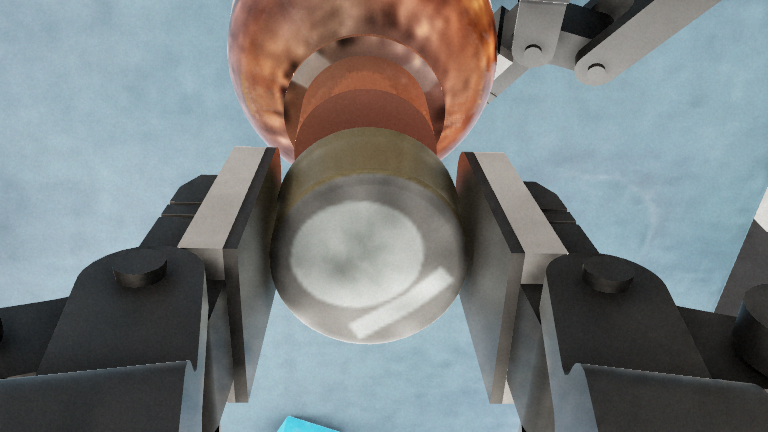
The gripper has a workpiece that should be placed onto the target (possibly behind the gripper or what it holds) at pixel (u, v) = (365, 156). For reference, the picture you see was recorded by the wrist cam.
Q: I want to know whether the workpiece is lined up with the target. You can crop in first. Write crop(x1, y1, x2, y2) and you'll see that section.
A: crop(190, 0, 500, 310)
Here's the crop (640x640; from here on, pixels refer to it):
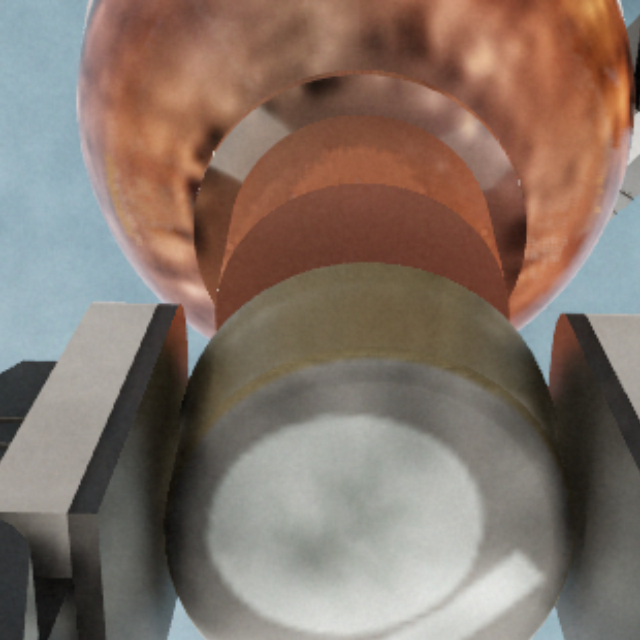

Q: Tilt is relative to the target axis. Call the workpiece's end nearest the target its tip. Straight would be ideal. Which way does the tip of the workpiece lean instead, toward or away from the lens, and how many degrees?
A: Away from the lens, 7°

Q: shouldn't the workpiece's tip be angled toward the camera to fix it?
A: yes

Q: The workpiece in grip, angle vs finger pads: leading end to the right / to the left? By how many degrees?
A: 0 degrees

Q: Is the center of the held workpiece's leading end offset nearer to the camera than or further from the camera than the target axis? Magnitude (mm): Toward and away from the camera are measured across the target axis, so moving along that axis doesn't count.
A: further, 6.7 mm

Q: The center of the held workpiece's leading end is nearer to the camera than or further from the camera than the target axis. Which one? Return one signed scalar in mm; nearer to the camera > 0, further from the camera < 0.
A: -6.7
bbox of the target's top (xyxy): [214, 181, 510, 446]
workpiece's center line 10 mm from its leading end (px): (369, 496)
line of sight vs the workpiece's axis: 25 degrees
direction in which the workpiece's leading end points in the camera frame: [-0.04, -0.43, 0.90]
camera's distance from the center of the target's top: 11.1 cm
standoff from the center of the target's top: 8.2 mm
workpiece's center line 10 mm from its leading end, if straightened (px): (369, 511)
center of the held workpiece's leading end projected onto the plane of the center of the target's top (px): (365, 390)
